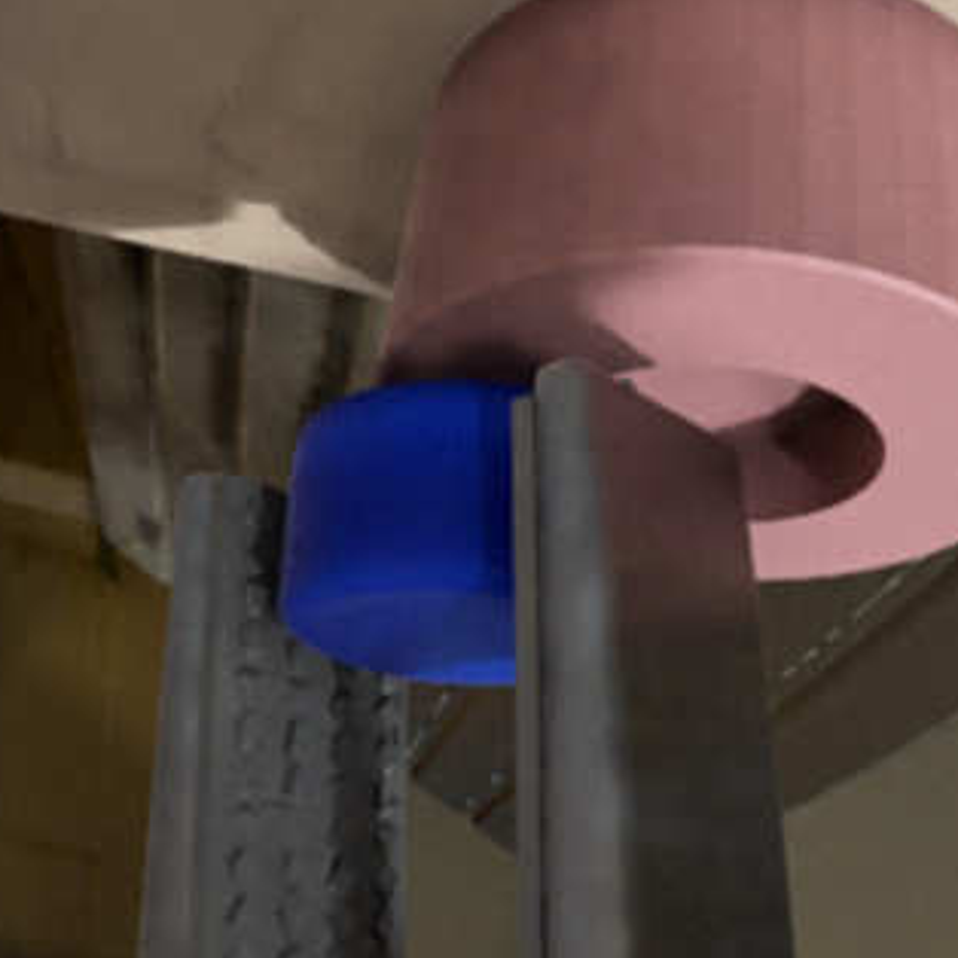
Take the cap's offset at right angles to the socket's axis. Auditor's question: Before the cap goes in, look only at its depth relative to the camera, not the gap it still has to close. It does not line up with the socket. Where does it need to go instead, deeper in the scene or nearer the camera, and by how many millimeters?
Deeper in the scene, 3.5 mm

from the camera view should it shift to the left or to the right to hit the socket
to the right

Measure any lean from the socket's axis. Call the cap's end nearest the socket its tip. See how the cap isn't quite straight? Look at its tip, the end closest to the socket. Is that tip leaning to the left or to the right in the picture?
Left

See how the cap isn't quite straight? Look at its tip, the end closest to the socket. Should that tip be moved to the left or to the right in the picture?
Right
